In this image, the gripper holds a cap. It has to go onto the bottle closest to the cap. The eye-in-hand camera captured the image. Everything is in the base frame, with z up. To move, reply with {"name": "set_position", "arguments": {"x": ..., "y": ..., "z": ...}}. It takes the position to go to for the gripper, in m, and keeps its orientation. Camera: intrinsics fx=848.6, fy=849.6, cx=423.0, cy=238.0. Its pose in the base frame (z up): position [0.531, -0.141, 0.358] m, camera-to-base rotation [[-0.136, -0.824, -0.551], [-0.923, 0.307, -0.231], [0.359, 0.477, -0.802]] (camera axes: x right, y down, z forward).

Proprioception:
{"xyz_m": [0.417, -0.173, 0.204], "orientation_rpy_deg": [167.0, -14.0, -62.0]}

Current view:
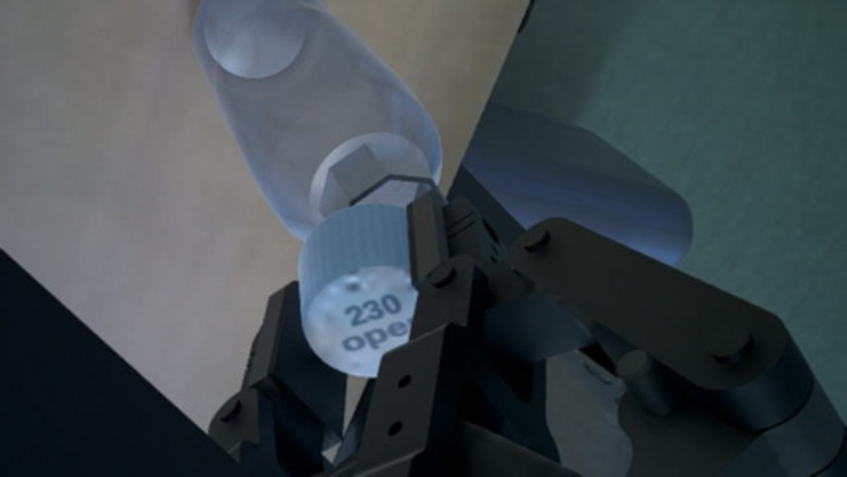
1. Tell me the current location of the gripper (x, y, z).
[0.417, -0.173, 0.204]
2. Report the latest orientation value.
[167.0, -14.0, -62.0]
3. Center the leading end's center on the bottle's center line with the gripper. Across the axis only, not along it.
{"name": "set_position", "arguments": {"x": 0.421, "y": -0.182, "z": 0.204}}
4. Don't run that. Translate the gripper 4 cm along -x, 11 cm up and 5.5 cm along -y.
{"name": "set_position", "arguments": {"x": 0.377, "y": -0.228, "z": 0.314}}
